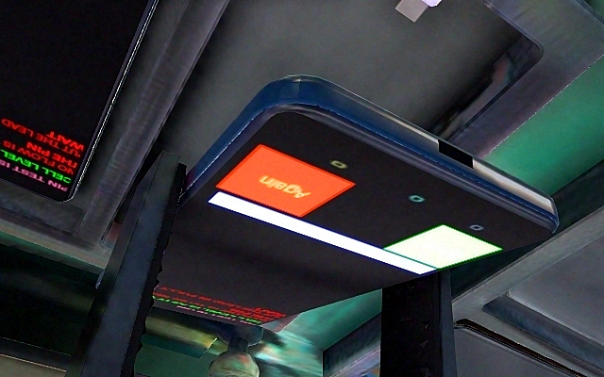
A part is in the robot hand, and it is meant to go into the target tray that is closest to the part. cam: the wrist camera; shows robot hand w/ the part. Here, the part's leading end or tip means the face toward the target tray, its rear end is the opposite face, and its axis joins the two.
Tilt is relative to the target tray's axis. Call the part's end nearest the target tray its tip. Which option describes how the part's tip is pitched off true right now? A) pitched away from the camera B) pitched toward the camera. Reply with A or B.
B
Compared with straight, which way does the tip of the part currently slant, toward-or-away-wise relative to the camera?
Toward the camera
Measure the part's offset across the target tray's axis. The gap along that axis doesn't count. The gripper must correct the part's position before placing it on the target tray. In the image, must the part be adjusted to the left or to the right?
To the right
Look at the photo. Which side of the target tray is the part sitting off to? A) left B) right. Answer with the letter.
A
